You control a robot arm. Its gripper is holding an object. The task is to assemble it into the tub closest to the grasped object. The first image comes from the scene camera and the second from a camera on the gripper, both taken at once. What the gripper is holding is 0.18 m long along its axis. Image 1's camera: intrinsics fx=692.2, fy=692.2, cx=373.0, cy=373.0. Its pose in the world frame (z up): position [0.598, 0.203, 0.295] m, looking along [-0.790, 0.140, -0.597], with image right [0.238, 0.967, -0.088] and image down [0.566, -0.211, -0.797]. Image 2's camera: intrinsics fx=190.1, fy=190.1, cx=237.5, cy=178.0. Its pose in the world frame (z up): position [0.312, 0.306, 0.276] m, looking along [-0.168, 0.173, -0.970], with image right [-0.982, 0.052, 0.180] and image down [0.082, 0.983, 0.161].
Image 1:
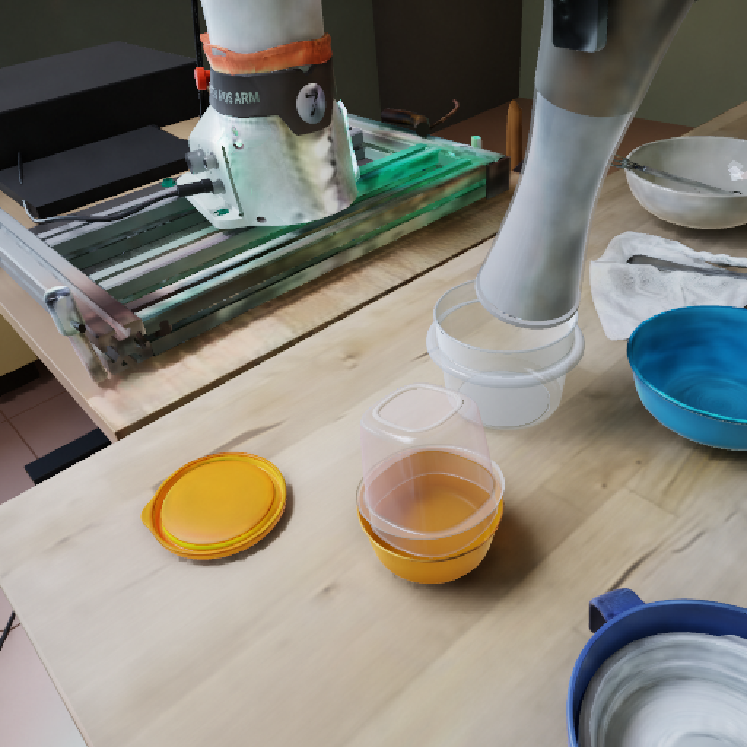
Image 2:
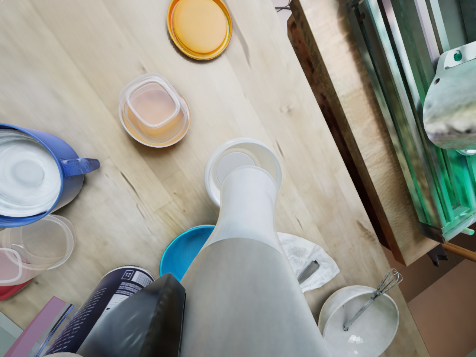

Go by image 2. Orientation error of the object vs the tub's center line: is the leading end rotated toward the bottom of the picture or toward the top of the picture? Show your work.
Leading end at (248, 193)
50 mm back along its center line: (247, 212)
If it were straight, that would be at (262, 207)
The difference has a component of 5.1 px toward the bottom of the picture
At about 1.15 px/mm, that's 5.1 / 1.15 = 4.4 mm
Its rear end leans asin(4.4 / 50) = 5° that way, so its leading end points toward the top of the picture
Final answer: up
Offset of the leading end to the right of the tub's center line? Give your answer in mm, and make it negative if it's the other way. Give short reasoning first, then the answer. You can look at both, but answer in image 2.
Leading end at (248, 193), tub at (247, 179)
Gap along the axis ≈ 11.1 mm
Pushed straight in, it lands at (246, 190)
Its miss has a component of 0.7 px left
Scale that way ≈ 0.86 px/mm
Offset = 0.7 / 0.86 = 0.8 mm
Final answer: -0.8
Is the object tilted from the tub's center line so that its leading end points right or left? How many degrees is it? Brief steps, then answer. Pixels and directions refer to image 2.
Leading end at (248, 193)
50 mm back along its center line: (247, 212)
If it were straight, that would be at (262, 207)
The difference has a component of 15.0 px left
At about 1.16 px/mm, that's 15.0 / 1.16 = 12.9 mm
Its rear end leans asin(12.9 / 50) = 15° that way, so its leading end points right
Final answer: 15° right
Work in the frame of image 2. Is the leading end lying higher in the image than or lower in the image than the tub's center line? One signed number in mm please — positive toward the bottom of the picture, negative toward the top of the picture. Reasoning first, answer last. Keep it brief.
Leading end at (248, 193), tub at (247, 179)
Gap along the axis ≈ 11.1 mm
Pushed straight in, it lands at (246, 190)
Its miss has a component of 11.2 px toward the bottom of the picture
Scale that way ≈ 0.86 px/mm
Offset = 11.2 / 0.86 = 13.0 mm
Final answer: 13.0
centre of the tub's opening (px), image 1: (504, 310)
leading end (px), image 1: (526, 291)
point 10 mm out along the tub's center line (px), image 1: (505, 296)
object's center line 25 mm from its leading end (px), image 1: (536, 259)
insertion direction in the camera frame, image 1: [0.09, 0.80, 0.60]
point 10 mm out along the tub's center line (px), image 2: (249, 181)
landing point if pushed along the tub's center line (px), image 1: (526, 307)
